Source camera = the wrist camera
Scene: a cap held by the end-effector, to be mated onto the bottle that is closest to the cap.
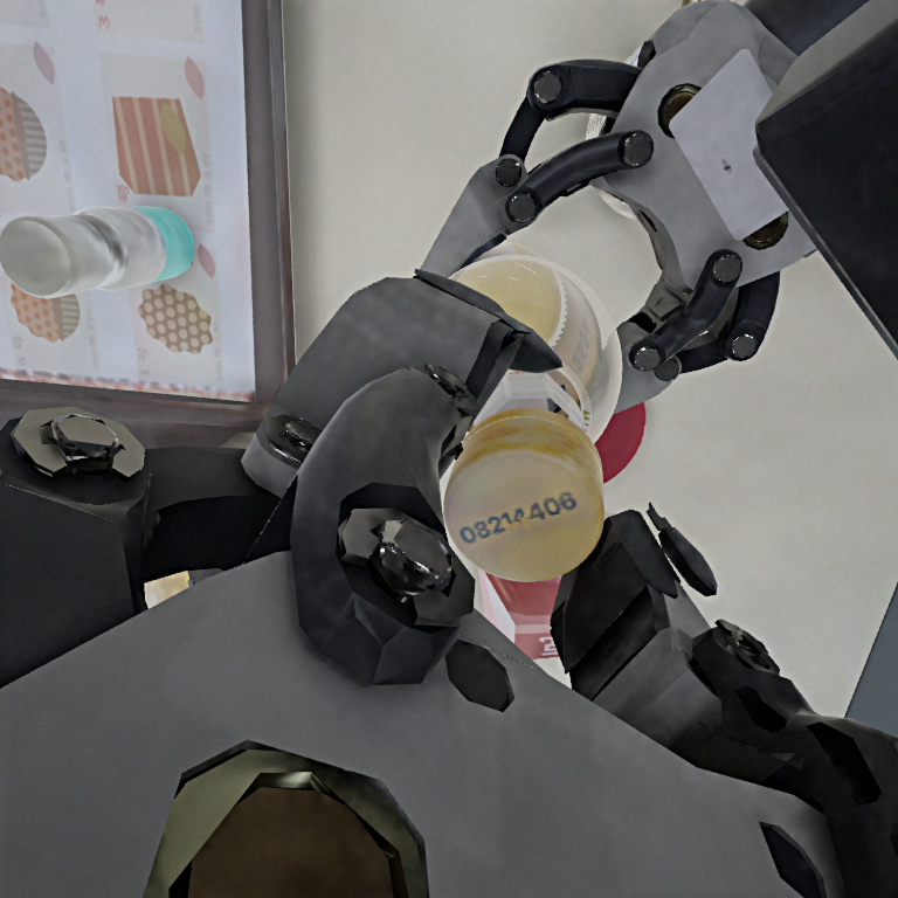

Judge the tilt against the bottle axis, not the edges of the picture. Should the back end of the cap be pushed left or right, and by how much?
Right, 9°
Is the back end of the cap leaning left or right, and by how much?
Left, 9°
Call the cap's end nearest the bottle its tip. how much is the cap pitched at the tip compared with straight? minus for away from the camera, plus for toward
+3°
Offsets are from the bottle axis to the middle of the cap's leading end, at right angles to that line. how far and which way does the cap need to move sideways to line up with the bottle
1.7 mm right
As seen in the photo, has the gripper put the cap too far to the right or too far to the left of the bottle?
It has put it too far to the left.
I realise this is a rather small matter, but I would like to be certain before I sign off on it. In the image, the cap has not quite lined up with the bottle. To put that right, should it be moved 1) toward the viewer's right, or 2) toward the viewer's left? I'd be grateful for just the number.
1
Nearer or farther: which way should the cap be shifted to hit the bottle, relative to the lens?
Nearer
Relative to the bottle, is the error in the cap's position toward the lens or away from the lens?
Away from the lens
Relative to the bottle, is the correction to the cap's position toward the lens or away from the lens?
Toward the lens
